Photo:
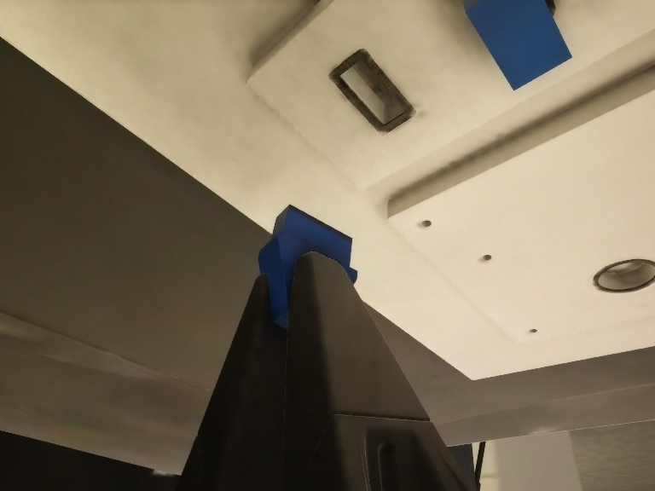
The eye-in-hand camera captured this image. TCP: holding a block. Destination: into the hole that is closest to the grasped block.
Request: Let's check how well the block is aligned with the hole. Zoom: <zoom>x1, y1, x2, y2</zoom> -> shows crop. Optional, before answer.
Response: <zoom>210, 20, 490, 300</zoom>
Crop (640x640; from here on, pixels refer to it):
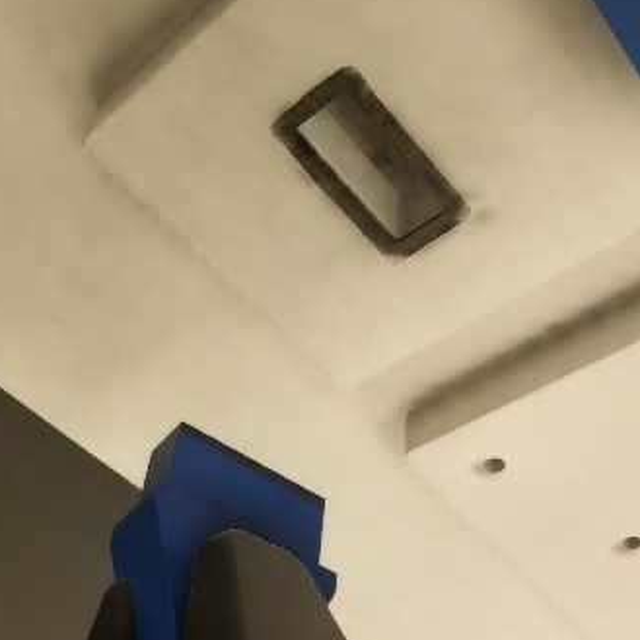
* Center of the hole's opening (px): (372, 172)
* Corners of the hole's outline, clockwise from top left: (293, 129), (345, 89), (447, 212), (396, 244)
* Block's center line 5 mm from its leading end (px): (233, 512)
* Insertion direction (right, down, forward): [0.11, -0.77, 0.62]
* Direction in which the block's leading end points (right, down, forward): [0.11, -0.79, 0.61]
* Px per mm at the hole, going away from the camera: 7.8
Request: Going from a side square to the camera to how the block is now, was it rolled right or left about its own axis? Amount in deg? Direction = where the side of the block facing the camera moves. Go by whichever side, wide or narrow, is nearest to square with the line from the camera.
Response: Right, 28°
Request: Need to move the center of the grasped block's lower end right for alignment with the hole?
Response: Yes
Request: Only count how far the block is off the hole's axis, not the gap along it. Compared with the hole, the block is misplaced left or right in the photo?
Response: Left
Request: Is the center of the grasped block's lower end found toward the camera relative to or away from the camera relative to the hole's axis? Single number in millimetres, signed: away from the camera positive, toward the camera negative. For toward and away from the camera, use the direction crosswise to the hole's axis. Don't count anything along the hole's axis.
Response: 16
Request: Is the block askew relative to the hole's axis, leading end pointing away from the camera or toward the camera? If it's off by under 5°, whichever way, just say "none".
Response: none
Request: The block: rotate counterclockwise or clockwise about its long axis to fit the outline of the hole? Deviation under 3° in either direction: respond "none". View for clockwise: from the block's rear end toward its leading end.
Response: Clockwise
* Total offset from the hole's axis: 19 mm
